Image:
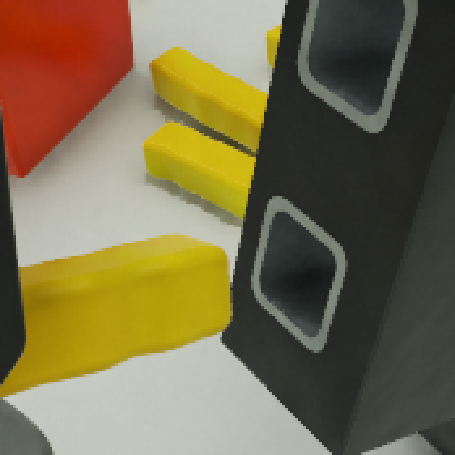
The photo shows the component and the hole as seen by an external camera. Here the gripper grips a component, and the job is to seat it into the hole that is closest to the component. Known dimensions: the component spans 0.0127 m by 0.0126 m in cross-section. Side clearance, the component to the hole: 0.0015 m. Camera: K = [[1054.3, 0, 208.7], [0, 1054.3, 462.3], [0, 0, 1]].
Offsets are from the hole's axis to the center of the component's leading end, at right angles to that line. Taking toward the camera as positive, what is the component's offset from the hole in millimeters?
8.9 mm
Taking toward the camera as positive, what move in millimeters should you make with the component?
-8.9 mm
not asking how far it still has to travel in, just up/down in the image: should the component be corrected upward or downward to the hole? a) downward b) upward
a
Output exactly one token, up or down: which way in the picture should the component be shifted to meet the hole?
down
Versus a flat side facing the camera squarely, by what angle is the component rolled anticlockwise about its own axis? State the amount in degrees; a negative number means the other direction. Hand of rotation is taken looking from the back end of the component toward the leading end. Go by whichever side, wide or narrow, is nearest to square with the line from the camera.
-19
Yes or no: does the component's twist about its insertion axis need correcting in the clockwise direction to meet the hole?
Yes
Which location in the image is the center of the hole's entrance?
(295, 274)
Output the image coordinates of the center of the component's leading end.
(213, 279)
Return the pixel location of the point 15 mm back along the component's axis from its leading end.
(116, 303)
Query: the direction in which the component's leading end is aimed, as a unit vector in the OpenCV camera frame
[0.82, -0.29, 0.49]
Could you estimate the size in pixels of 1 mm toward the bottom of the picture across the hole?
6.7
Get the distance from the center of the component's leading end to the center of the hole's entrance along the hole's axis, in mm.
20.1
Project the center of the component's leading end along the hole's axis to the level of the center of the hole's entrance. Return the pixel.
(328, 250)
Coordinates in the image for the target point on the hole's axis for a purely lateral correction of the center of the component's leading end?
(184, 303)
